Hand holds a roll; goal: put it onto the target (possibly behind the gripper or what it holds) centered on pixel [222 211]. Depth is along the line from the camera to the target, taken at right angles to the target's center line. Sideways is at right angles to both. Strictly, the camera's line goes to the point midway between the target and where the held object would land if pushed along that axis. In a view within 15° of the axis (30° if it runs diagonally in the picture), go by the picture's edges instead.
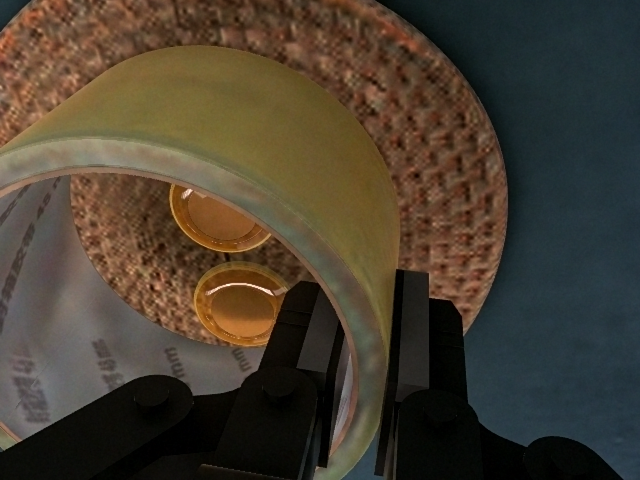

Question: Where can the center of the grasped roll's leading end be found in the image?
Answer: [219, 225]

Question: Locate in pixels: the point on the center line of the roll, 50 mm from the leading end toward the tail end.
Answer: [149, 354]

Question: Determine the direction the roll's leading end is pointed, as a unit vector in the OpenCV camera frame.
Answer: [0.14, -0.50, 0.85]

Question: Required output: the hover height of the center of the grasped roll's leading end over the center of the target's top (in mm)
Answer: 12.4 mm

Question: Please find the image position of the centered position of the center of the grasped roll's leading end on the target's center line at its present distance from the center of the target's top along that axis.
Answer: [212, 235]

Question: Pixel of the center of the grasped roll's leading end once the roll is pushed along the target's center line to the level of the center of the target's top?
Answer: [229, 200]

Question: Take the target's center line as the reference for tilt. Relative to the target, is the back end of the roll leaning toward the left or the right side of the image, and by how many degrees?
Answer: Toward the left side, 4 degrees

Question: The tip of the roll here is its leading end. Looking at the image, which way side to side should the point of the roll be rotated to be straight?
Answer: Left

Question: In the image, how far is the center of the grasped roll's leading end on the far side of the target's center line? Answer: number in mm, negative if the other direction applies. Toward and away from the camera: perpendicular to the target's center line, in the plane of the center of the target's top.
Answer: -3.8

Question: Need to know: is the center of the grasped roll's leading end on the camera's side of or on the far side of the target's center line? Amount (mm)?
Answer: Camera's side, 3.8 mm

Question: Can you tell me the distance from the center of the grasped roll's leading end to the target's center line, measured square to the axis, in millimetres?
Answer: 3.9 mm
